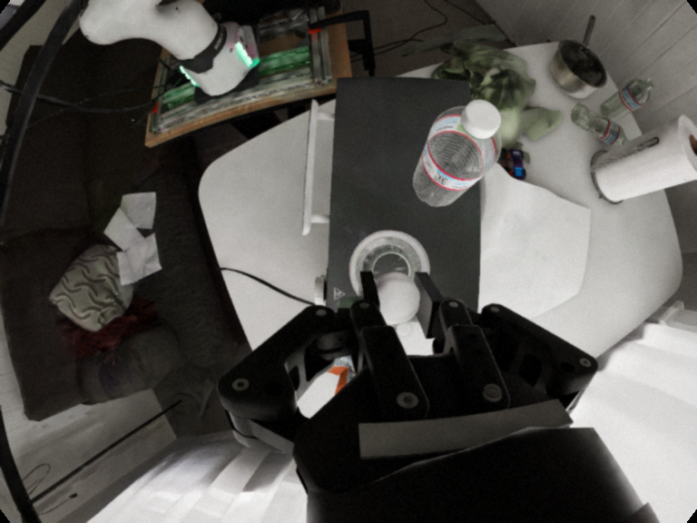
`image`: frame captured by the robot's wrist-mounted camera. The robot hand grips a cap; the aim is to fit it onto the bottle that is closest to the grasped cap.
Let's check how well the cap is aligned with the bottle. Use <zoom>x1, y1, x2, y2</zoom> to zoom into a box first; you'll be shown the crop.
<zoom>330, 240, 470, 380</zoom>
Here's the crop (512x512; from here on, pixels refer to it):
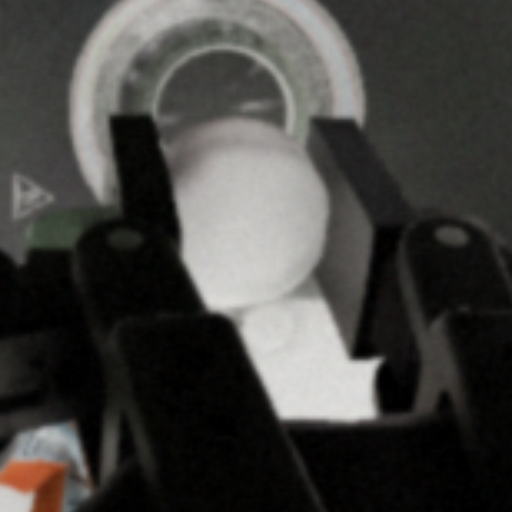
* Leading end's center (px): (231, 200)
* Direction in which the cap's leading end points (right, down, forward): [-0.03, -0.28, 0.96]

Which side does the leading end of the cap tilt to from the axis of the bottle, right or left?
Left

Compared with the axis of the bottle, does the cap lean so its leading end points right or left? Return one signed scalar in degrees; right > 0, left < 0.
-8.2
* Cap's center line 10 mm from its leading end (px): (243, 226)

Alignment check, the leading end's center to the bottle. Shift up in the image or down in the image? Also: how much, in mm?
Up, 12.6 mm

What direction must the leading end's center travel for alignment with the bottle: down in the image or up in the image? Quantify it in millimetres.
Up, 12.6 mm

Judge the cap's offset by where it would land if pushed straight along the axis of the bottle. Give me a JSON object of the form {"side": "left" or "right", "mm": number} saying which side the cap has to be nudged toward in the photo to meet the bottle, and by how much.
{"side": "left", "mm": 0.9}

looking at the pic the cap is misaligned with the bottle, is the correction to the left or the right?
to the left
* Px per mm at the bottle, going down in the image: 5.6
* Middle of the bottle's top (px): (222, 115)

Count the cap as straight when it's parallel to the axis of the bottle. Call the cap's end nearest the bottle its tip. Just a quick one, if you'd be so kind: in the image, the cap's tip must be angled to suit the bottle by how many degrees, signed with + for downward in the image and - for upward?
+17.0°

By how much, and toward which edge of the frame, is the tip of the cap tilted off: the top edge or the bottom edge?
17.0° toward the top edge
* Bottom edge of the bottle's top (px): (221, 193)

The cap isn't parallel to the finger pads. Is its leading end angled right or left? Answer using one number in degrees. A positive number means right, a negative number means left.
-0.2
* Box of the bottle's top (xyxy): [143, 36, 300, 193]
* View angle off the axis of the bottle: 1.9°
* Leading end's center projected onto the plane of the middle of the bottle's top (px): (227, 185)
